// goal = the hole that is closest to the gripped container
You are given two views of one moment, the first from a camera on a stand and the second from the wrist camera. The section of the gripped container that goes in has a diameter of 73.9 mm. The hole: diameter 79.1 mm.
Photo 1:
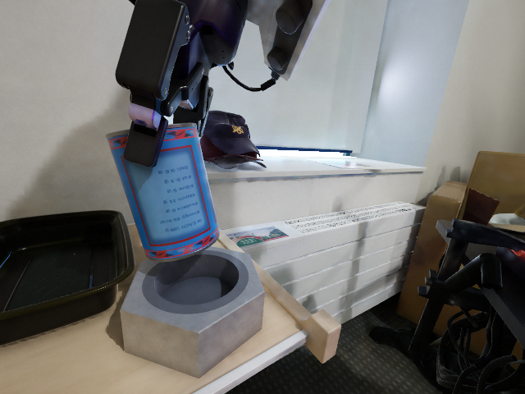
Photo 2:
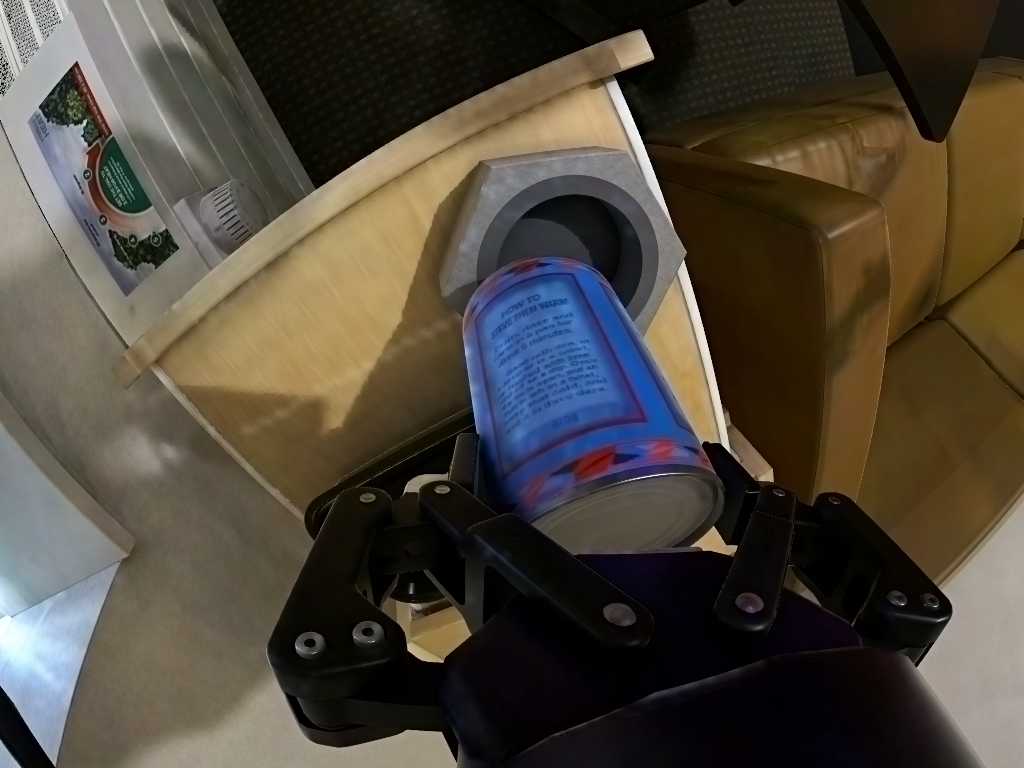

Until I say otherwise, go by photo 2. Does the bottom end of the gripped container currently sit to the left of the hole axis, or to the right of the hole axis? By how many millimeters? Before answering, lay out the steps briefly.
Leading end at [540, 323], hole at [572, 270]
Gap along the axis ≈ 24.8 mm
Pushed straight in, it lands at [529, 304]
Its miss has a component of 42.2 px to the left
Scale that way ≈ 1.88 px/mm
Offset = 42.2 / 1.88 = 22.4 mm
Final answer: 22.4 mm left
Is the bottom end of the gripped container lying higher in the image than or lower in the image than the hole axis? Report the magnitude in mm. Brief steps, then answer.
Leading end at [540, 323], hole at [572, 270]
Gap along the axis ≈ 24.8 mm
Pushed straight in, it lands at [529, 304]
Its miss has a component of 31.5 px toward the bottom of the picture
Scale that way ≈ 1.82 px/mm
Offset = 31.5 / 1.82 = 17.3 mm
Final answer: 17.3 mm lower
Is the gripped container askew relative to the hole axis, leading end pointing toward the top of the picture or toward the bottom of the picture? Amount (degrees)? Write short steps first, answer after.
Leading end at [540, 323]
50 mm back along its center line: [567, 399]
If it were straight, that would be at [572, 376]
The difference has a component of 24.3 px toward the bottom of the picture
At about 2.22 px/mm, that's 24.3 / 2.22 = 10.9 mm
Its back end leans asin(10.9 / 50) = 13° that way, so its leading end points toward the top of the picture
Final answer: 13 deg up
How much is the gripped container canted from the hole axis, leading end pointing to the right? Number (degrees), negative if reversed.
1
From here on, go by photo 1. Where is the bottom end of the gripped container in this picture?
[184, 241]
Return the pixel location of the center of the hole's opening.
[198, 275]
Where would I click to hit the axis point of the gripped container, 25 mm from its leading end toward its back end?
[178, 219]
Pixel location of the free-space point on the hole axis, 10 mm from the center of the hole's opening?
[198, 266]
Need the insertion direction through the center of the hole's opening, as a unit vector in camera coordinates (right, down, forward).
[-0.07, 0.96, 0.27]
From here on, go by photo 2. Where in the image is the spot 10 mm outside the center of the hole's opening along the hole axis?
[578, 276]
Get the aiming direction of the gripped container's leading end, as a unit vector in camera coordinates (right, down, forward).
[-0.17, -0.69, 0.70]
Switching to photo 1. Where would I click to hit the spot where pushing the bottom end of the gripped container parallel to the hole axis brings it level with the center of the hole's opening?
[185, 262]
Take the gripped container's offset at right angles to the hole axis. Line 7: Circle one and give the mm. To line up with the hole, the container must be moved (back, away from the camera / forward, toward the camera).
Forward, toward the camera, 25.0 mm
